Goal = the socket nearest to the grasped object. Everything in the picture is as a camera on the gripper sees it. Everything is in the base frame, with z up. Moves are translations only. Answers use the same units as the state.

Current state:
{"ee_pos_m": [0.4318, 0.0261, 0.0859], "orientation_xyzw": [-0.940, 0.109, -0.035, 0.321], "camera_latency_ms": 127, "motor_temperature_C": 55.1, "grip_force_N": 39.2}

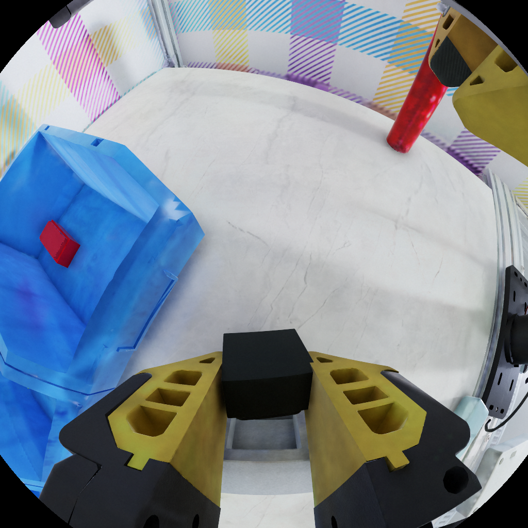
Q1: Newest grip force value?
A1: 39.2 N
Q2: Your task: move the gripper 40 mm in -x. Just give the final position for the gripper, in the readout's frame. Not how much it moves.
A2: [0.3918, 0.0261, 0.0859]
